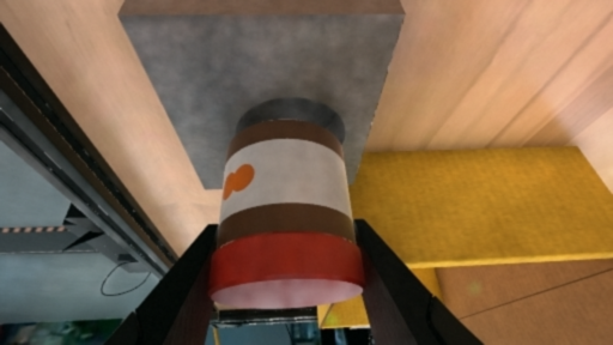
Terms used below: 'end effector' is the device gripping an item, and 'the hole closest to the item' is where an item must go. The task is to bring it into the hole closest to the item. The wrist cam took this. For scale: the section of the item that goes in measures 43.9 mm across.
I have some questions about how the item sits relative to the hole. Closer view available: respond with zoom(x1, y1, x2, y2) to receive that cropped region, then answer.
zoom(180, 20, 470, 310)
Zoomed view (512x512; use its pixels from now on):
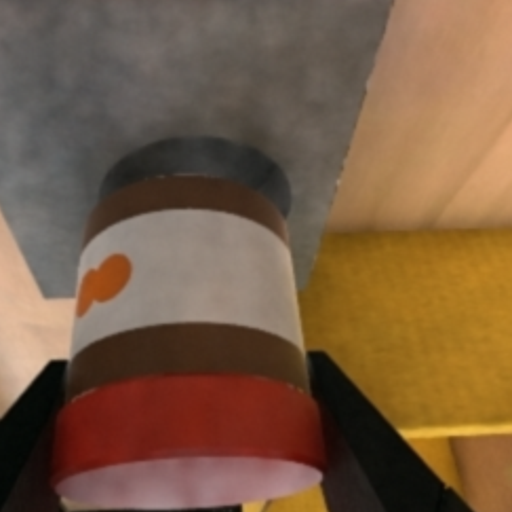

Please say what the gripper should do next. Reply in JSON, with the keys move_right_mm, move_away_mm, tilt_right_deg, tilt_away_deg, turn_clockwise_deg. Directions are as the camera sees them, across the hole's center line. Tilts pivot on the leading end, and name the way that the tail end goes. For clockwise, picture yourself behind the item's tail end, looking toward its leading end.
{"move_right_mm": 2.4, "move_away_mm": 2.0, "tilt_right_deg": 0, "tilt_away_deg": -1, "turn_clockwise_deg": 0}
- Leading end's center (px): (186, 236)
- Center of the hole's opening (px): (195, 208)
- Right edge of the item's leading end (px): (282, 233)
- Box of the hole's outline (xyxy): [97, 135, 291, 262]
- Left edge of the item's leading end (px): (87, 238)
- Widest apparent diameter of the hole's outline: 194 px
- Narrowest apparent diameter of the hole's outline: 127 px
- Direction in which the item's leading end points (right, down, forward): [-0.05, -0.85, 0.53]
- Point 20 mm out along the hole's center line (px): (198, 281)
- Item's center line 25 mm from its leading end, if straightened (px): (188, 339)
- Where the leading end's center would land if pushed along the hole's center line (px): (185, 203)
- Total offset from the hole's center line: 3 mm
